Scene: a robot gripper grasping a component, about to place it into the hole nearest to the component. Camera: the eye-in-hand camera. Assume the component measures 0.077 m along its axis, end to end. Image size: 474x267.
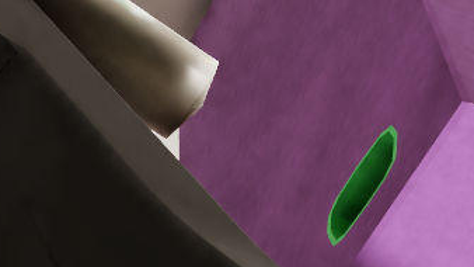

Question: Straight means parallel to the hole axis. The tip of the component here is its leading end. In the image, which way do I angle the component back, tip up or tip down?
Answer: Tip up

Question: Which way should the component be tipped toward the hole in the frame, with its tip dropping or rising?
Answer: rising

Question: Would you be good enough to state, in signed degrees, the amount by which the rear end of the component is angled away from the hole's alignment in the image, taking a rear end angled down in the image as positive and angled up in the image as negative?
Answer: -9°

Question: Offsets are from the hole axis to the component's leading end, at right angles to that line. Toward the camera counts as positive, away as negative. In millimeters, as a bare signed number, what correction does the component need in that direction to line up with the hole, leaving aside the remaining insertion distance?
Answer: -1

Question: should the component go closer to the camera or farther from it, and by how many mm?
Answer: farther from the camera, 1 mm

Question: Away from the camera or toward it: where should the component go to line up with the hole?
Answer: Away from it

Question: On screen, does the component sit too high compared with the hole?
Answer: Yes

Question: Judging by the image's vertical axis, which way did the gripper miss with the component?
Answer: Up

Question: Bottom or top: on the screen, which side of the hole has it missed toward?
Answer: top

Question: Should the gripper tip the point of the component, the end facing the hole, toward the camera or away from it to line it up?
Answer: Away from it

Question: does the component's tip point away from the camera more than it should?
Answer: no
